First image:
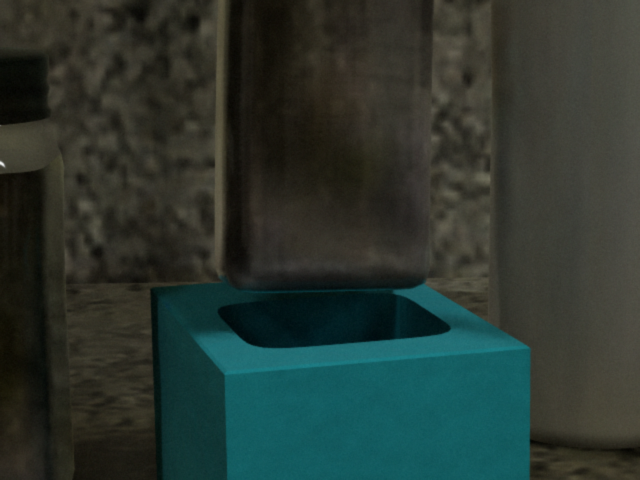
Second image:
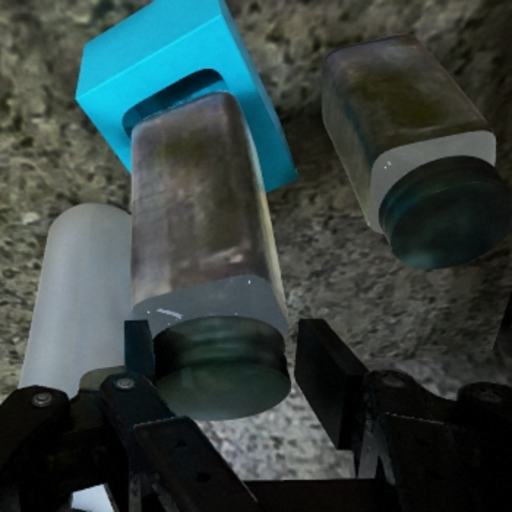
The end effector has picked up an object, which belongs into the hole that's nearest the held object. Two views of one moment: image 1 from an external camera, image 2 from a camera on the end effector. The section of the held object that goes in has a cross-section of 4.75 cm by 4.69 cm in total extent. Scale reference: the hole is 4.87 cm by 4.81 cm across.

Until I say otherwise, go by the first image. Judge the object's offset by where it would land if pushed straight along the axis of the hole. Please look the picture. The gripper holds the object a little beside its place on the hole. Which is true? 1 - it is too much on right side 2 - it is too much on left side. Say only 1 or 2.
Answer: 2
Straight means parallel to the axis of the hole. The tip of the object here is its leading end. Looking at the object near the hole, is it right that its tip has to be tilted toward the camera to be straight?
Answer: No
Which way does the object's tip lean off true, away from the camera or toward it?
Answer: Toward
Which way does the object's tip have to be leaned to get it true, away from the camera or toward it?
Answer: Away
